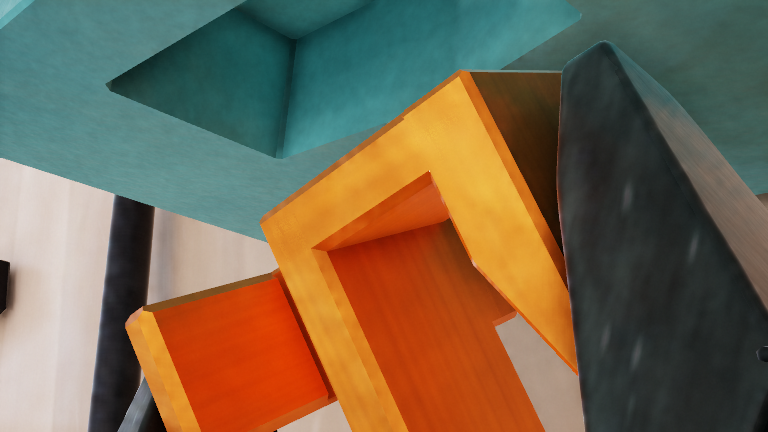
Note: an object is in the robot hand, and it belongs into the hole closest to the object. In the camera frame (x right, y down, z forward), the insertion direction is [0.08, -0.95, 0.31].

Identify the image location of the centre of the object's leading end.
(341, 202)
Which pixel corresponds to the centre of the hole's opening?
(331, 66)
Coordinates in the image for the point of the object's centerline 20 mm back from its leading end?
(425, 382)
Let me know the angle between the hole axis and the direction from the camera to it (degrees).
62°
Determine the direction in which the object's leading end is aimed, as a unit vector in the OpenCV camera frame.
[-0.42, -0.89, 0.17]
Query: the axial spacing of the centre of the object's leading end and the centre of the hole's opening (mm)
16.9 mm
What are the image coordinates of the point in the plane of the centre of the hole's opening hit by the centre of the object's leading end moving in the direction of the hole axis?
(356, 57)
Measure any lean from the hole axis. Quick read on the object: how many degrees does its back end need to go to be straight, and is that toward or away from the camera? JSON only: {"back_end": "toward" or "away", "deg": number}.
{"back_end": "toward", "deg": 5}
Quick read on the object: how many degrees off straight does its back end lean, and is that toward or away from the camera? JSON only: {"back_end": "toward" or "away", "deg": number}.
{"back_end": "away", "deg": 5}
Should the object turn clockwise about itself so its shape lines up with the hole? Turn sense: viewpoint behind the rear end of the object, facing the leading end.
No
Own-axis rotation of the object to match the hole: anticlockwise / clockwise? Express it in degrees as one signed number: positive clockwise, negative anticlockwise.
-2
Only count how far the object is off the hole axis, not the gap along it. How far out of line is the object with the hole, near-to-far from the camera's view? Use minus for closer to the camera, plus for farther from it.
-2.7 mm
